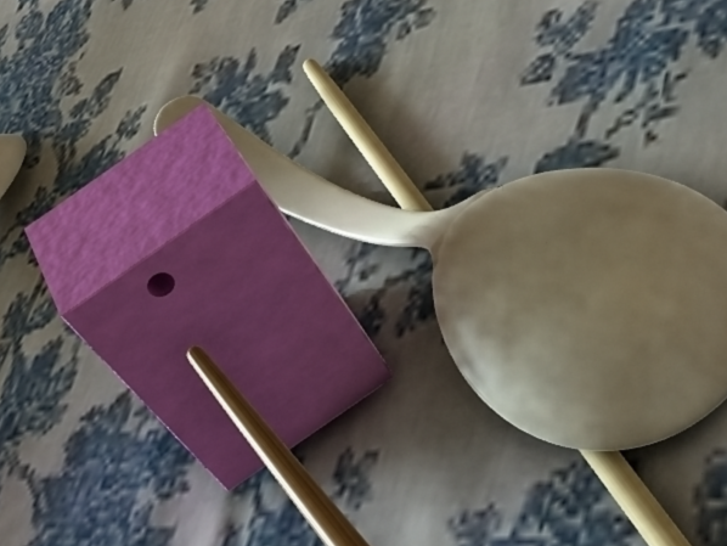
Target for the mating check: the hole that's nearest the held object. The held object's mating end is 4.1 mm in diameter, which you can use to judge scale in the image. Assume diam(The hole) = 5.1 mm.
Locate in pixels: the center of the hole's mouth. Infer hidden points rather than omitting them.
[161, 284]
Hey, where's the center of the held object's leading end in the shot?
[193, 351]
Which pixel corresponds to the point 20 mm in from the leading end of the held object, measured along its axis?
[249, 421]
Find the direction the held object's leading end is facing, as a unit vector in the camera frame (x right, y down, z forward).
[-0.54, -0.61, 0.58]
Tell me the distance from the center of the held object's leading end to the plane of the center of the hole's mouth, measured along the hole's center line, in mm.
24.8
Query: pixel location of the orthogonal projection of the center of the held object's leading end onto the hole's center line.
[201, 362]
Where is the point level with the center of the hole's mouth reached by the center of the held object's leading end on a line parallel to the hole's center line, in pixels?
[153, 273]
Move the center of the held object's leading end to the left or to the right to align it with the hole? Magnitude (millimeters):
0.3 mm right
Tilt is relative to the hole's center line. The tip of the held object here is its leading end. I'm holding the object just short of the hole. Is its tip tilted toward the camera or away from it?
Toward the camera.
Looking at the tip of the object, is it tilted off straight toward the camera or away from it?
Toward
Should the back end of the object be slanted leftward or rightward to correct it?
It should be slanted leftward.
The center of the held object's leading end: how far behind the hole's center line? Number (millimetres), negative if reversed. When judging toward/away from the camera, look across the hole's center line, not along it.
-3.0
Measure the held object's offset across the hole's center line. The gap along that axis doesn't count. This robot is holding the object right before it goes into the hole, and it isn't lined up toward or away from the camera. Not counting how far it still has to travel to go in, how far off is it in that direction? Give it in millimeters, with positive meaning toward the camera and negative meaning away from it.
+3.0 mm
